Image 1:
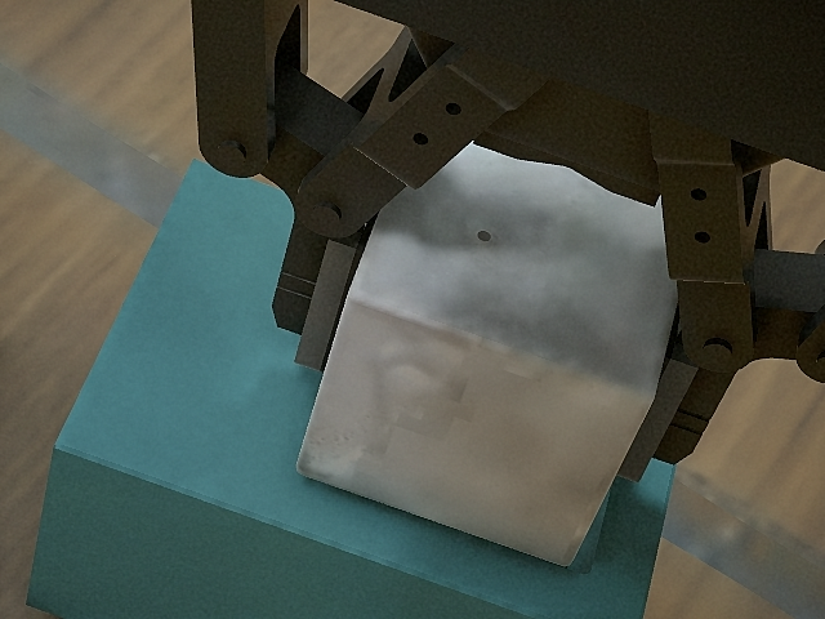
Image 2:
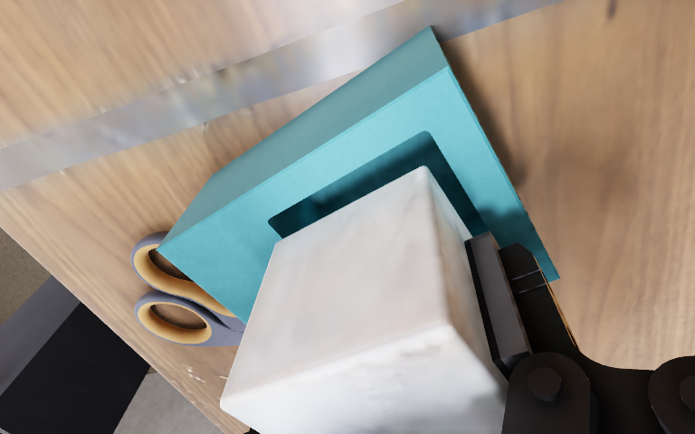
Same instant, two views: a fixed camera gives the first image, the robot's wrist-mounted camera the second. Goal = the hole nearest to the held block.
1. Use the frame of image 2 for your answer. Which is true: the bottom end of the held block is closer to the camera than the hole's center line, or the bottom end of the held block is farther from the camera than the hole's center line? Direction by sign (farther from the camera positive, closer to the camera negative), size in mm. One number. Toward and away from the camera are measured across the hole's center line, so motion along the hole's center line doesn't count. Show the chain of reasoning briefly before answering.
Image 2: leading end at (390, 263), hole at (389, 244)
Image 1: leading end at (465, 414), hole at (478, 412)
Let g be the gap along the axis, d the offset away from image 2's camera, and s the offset to the right in image 2
s ≈ 0.2 mm
In image 2 it looks 5.9 mm out along the axis: 0.64 g + 0.77 d = 5.9
In image 1 it looks -1.5 mm out along the axis: 0.65 g - 0.68 d - 0.35 s = -1.5
Solving: g = 3.1 mm, d = 5.1 mm
So: +5.1

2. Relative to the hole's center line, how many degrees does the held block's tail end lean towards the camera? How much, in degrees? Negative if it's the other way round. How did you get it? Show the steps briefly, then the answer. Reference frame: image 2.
If it were straight, the held block would be seen about 43° from end-on
It's seen about 44° from end-on
Its tail end leans 44 - 43 = 1° farther from the camera, so its leading end points closer to the camera
So: -1
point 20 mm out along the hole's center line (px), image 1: (504, 348)
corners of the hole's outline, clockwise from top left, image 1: (377, 262), (643, 356), (589, 576), (297, 473)
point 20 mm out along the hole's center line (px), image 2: (390, 290)
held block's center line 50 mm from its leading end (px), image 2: (392, 421)
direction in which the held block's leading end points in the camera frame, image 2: [0.08, -0.60, 0.79]
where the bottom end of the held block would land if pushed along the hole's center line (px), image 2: (390, 256)
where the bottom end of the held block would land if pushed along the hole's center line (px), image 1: (461, 424)

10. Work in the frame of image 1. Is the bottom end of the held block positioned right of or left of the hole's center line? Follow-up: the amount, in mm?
left, 2.2 mm

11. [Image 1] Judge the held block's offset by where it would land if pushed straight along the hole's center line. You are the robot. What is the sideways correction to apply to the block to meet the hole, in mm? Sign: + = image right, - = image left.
+2.2 mm
